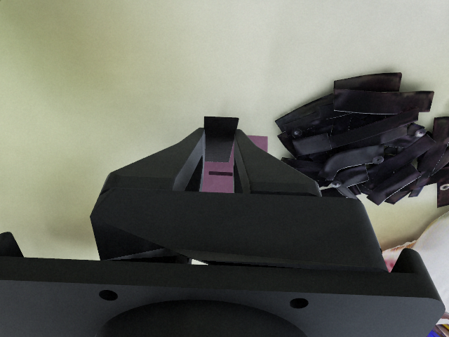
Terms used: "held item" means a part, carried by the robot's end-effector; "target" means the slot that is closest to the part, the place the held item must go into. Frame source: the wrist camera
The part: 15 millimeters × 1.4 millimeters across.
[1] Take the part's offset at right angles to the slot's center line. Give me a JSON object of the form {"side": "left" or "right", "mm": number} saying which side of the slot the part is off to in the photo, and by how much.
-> {"side": "left", "mm": 4}
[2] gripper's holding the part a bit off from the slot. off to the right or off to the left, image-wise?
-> to the left
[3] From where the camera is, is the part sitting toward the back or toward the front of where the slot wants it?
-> front
